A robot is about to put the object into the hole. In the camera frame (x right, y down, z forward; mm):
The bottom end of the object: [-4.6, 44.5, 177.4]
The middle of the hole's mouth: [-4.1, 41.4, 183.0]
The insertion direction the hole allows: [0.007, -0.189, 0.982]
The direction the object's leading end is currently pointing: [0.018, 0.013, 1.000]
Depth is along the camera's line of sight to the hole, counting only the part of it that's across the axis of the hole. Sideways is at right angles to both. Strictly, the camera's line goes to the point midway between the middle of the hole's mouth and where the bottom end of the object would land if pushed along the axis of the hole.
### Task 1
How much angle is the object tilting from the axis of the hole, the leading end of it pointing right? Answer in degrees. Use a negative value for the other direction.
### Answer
1.4
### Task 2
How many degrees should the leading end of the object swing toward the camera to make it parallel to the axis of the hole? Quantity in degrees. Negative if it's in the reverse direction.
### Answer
11.5
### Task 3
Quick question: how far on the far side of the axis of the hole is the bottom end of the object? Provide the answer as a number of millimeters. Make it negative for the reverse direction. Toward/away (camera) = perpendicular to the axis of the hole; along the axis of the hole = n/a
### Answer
2
